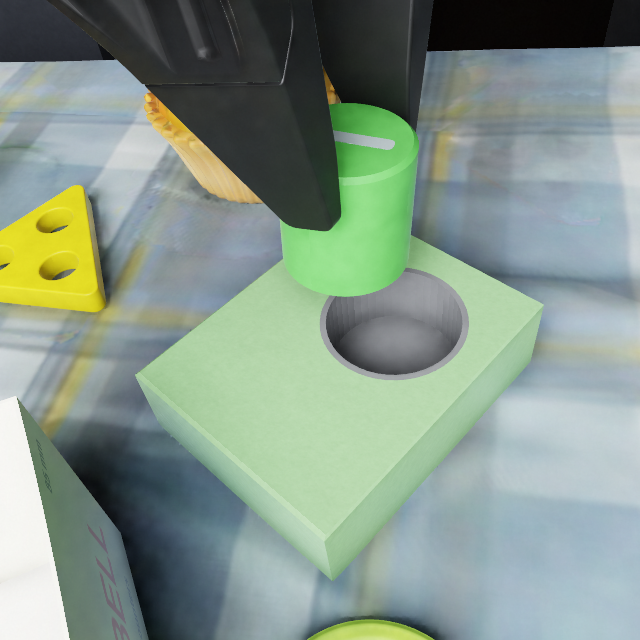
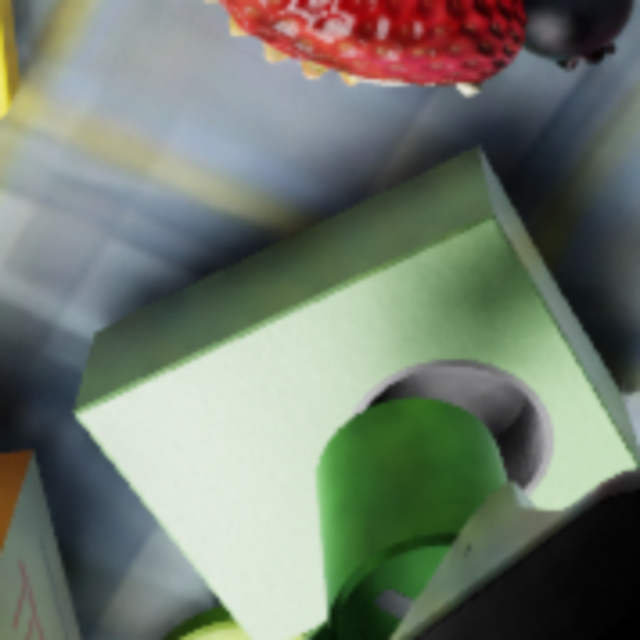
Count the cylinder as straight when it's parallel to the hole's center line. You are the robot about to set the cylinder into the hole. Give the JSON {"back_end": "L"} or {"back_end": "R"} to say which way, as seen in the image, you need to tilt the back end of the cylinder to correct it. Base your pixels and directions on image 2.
{"back_end": "L"}
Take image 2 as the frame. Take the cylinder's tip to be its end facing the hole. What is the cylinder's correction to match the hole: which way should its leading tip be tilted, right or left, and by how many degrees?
Right, 4.4 degrees
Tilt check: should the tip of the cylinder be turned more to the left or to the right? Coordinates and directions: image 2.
right
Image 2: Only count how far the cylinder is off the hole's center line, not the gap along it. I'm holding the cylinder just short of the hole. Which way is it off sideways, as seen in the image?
Left.
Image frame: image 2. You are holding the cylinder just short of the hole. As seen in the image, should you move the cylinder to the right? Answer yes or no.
Yes
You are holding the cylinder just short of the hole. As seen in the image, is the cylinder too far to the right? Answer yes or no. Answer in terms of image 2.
No
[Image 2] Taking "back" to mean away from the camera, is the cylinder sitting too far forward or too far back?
too far forward
